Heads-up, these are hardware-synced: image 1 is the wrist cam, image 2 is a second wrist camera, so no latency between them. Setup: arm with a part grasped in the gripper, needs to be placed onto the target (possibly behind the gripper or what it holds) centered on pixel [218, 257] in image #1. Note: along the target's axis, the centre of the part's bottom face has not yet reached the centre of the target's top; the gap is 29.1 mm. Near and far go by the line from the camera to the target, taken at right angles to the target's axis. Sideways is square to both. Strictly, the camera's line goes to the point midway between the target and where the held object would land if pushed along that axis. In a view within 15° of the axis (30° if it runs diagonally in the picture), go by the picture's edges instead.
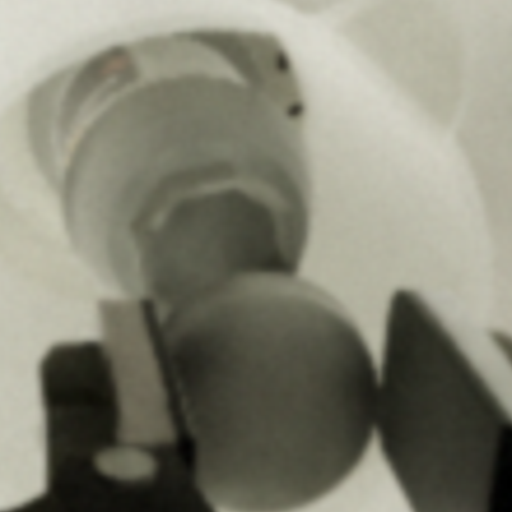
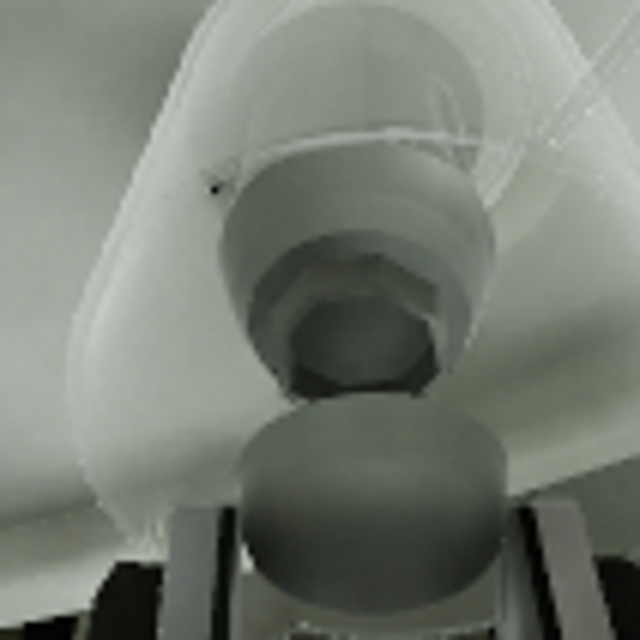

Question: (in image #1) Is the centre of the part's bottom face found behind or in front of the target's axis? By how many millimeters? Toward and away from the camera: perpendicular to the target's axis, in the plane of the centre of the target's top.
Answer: 4.6 mm behind

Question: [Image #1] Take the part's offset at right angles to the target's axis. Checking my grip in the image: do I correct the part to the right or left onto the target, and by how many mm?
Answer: Right, 2.9 mm

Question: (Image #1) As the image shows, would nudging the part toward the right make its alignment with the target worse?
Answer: No

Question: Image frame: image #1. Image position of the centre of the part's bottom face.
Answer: (255, 389)

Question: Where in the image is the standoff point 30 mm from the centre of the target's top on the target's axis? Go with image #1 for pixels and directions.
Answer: (265, 353)

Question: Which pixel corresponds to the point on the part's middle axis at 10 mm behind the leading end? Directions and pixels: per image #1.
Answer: (272, 415)

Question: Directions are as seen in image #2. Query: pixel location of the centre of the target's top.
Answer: (360, 360)

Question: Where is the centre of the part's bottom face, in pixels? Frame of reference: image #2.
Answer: (372, 481)

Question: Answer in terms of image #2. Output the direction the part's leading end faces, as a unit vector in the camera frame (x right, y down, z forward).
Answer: [-0.04, -0.52, 0.86]

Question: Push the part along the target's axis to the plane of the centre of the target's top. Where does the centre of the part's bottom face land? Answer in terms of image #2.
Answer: (366, 326)

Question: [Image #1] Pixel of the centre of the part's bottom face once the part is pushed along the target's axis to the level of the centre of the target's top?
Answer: (212, 292)
